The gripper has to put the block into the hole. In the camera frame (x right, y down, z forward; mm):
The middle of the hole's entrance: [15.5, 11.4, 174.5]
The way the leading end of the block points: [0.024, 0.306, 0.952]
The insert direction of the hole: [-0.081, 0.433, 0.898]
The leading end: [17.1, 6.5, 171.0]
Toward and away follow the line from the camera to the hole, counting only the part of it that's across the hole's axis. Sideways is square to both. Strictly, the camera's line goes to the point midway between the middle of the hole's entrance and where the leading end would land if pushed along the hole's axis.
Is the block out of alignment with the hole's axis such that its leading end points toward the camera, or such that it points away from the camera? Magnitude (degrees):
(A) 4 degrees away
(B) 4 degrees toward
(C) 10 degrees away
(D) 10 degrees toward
C
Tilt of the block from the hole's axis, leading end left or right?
right
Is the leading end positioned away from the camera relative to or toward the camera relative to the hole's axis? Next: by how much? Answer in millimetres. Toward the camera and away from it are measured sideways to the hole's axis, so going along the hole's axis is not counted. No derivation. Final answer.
away, 3 mm
